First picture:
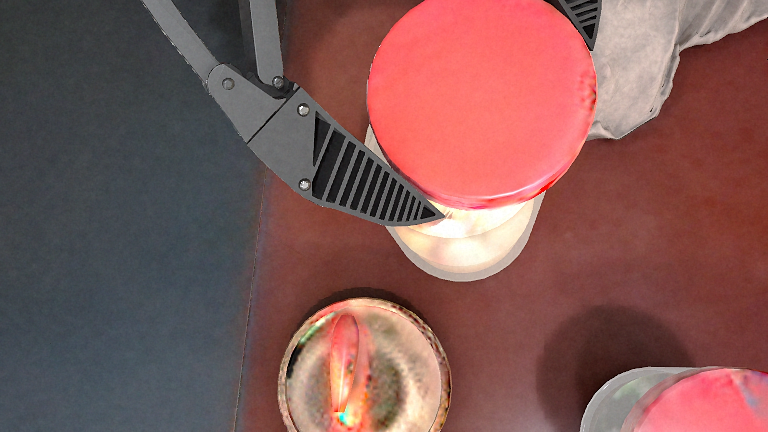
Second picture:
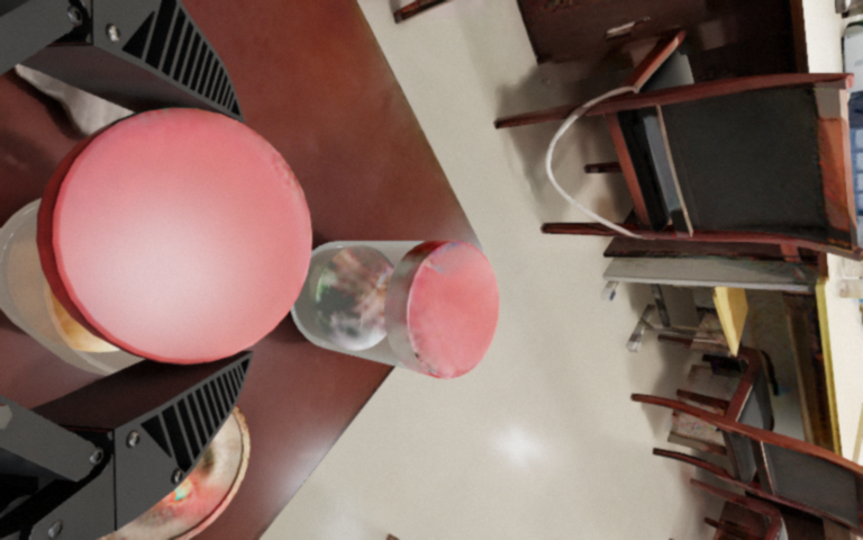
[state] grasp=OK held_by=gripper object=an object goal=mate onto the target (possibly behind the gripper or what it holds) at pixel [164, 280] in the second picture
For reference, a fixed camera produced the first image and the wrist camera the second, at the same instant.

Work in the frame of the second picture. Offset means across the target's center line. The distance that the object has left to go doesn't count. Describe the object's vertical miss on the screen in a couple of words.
Too far up

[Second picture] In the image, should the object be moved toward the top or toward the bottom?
Bottom

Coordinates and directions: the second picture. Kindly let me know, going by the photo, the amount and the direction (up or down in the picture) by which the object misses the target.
Up, 13.8 mm

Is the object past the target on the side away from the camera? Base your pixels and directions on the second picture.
No

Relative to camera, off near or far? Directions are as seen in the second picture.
Near

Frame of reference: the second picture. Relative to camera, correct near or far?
Far
